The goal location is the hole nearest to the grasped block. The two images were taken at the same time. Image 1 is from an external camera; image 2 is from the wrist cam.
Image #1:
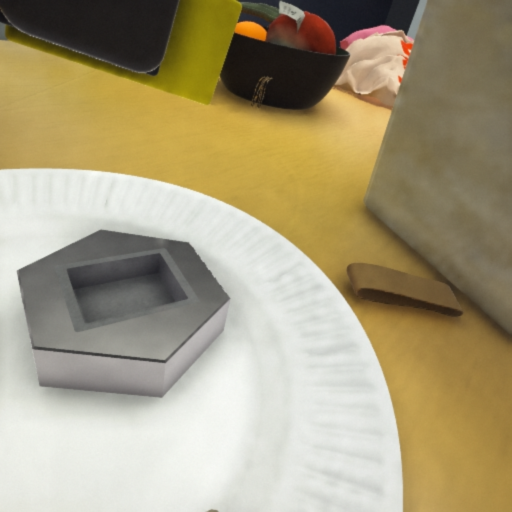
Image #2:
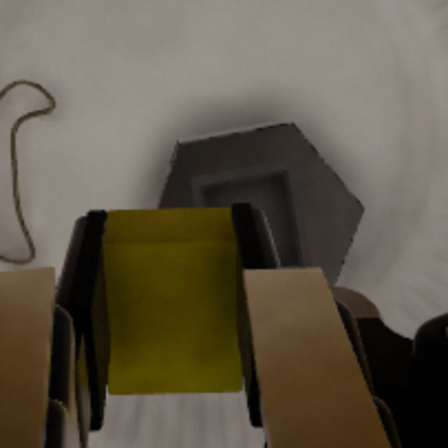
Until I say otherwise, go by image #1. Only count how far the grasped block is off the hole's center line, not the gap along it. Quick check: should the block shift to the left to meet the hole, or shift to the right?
It should shift to the right.
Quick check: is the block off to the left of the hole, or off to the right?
It's off to the left.
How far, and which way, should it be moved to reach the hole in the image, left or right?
3.6 mm right
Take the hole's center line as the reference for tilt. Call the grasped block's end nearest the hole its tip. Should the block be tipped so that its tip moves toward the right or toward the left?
Its tip should move toward the right.
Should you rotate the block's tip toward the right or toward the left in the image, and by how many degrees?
Toward the right, 12°
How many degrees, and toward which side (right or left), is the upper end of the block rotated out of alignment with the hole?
12° to the right
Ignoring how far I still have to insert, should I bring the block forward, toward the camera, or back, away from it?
I should bring it back.
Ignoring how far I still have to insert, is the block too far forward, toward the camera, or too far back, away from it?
It's too far forward.
